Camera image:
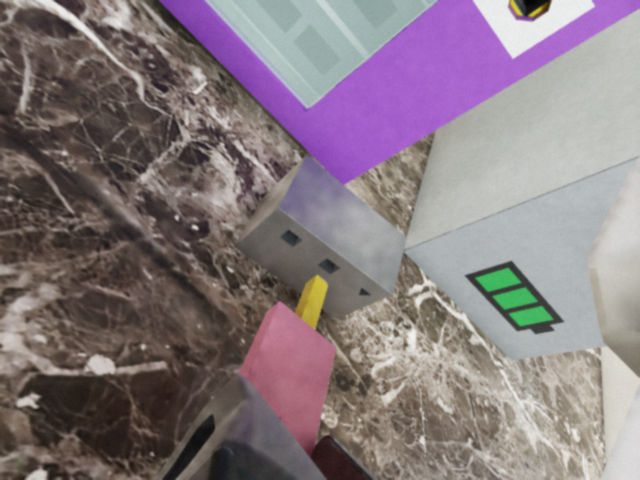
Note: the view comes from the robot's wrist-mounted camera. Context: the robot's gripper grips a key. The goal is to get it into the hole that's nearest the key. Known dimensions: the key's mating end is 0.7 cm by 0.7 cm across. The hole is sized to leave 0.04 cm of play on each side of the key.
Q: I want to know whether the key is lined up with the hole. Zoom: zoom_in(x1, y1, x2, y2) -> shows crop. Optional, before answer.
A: zoom_in(220, 210, 380, 370)
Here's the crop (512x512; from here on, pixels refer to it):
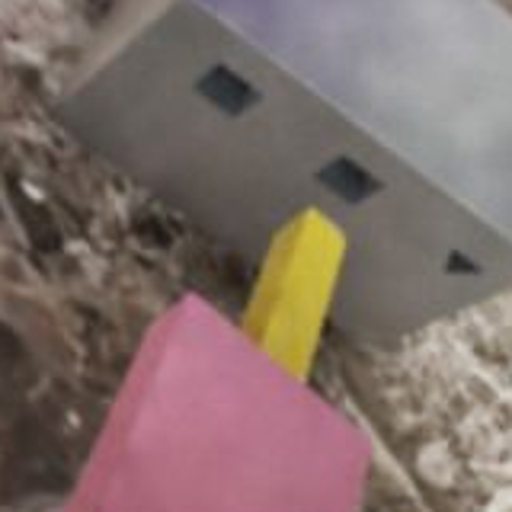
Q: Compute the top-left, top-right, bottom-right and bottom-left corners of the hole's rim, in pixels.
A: (310, 175), (343, 155), (385, 186), (352, 205)
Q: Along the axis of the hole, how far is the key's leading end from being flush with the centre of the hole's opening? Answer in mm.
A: 12.9 mm
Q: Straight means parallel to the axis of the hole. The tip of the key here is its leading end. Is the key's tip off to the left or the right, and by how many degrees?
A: The left, 2.1°
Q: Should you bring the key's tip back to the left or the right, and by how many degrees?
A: The right, 2.1°
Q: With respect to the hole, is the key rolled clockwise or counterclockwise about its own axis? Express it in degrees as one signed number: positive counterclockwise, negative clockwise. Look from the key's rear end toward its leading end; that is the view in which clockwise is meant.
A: -0.8
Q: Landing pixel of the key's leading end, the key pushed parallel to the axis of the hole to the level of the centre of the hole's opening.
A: (342, 154)
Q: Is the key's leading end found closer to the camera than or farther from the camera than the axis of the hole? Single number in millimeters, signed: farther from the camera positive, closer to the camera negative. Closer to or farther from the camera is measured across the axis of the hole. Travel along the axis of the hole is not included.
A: -5.3
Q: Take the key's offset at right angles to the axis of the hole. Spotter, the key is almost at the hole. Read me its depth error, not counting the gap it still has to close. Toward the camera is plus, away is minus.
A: +5.3 mm
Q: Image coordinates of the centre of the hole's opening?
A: (347, 180)
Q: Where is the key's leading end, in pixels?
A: (314, 226)
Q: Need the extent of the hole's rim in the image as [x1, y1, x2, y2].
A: [310, 155, 385, 205]
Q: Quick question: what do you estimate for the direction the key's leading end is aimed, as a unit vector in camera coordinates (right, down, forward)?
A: [0.19, -0.50, 0.85]
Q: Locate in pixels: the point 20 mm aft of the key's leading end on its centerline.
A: (282, 321)
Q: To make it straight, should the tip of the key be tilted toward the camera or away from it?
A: The tip should be tilted 18.8° toward the camera.
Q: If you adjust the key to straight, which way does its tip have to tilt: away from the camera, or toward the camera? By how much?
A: Toward the camera, 18.8 degrees
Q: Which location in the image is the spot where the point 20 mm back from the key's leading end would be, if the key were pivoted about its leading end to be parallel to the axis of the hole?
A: (264, 351)
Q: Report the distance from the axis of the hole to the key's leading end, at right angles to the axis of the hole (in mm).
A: 5.6
